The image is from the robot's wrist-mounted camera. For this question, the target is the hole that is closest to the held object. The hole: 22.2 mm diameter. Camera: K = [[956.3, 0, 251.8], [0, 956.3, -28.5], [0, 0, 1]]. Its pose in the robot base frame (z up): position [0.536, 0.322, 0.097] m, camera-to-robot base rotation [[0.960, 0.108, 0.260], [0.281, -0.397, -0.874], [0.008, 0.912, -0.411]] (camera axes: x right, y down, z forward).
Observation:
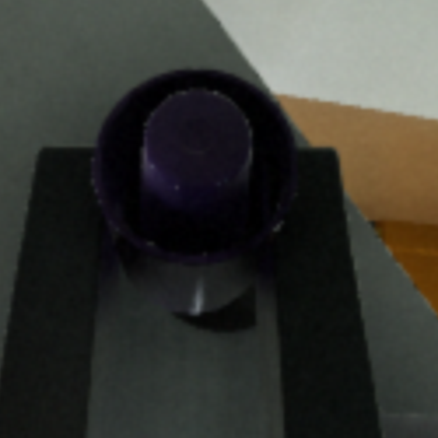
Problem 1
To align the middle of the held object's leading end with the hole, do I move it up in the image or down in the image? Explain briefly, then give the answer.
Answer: Leading end at [192, 238], hole at [224, 239]
Gap along the axis ≈ 17.4 mm
Pushed straight in, it lands at [191, 260]
Its miss has a component of 20.6 px down in the image
Scale that way ≈ 8.07 px/mm
Offset = 20.6 / 8.07 = 2.6 mm
Answer: Up

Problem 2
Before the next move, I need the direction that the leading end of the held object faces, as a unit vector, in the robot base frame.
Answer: [0.21, -0.97, 0.14]

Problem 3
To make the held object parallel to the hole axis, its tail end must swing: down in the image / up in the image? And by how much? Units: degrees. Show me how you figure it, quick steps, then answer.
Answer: Leading end at [192, 238]
20 mm back along its center line: [195, 175]
If it were straight, that would be at [193, 204]
The difference has a component of 29.8 px up in the image
At about 10.9 px/mm, that's 29.8 / 10.9 = 2.7 mm
Its tail end leans asin(2.7 / 20) = 8° that way, so its leading end points down in the image
Answer: Down, 8°

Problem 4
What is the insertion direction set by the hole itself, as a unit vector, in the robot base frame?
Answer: [0.22, -0.98, 0.00]

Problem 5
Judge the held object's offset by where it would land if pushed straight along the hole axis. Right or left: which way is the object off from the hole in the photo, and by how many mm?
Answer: Left, 4.2 mm

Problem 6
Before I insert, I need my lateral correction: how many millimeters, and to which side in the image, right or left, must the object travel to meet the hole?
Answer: 4.2 mm, right

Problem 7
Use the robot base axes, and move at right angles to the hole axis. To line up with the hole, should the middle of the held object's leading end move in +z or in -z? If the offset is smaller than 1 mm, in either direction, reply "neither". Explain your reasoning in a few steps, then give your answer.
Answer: Move right ≈ 4.2 mm, along [0.98, 0.22, 0.01]
Move down in the image ≈ -2.6 mm, along [-0.01, 0.00, 1.00]
z: 4.2 × 0.01 + -2.6 × 1.0 = -2.6 mm
Answer: -z

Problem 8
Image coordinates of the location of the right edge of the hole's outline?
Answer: [311, 240]

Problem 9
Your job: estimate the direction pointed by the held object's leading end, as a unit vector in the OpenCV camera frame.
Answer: [-0.07, 0.53, 0.84]
